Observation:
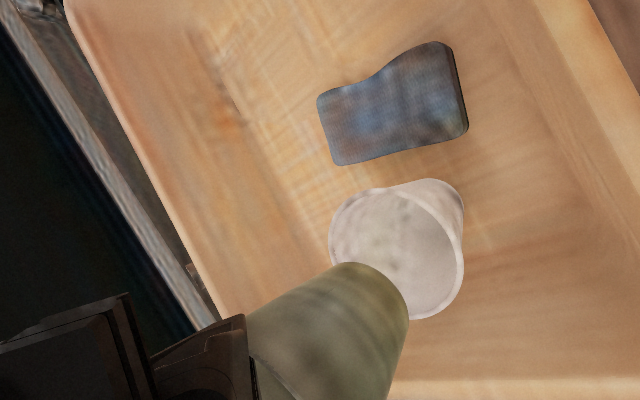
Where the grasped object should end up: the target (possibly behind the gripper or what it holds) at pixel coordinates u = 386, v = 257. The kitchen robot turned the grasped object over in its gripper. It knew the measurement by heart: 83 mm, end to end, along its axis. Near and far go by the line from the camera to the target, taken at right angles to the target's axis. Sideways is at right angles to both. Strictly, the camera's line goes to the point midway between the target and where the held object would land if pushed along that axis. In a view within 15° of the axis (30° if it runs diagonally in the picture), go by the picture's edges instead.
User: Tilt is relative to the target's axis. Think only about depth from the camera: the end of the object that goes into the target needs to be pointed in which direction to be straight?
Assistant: Away from the camera
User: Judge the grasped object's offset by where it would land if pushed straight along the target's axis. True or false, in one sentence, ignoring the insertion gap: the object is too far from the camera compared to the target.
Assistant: True, it is too far from the camera.
